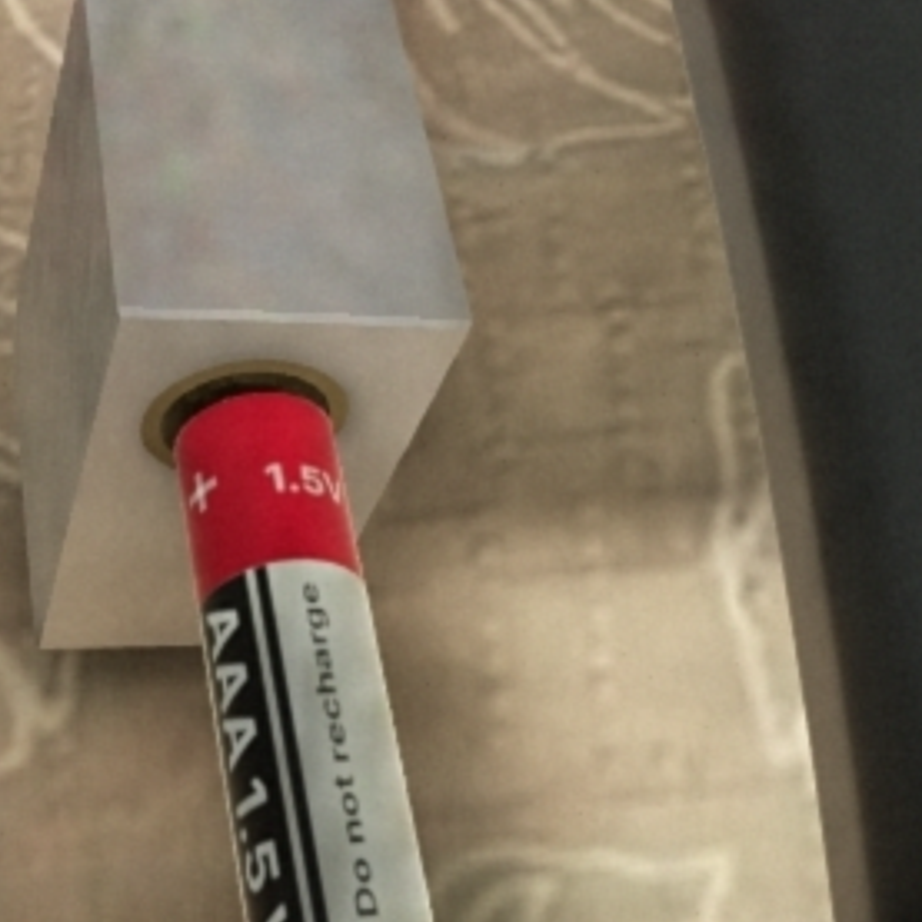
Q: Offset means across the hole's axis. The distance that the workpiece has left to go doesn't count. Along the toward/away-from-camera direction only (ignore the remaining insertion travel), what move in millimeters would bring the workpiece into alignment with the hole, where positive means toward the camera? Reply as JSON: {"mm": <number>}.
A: {"mm": -2.5}
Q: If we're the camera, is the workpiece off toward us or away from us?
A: toward us
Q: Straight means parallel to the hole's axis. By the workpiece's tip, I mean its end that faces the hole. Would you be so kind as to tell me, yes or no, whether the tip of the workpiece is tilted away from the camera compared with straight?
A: Yes
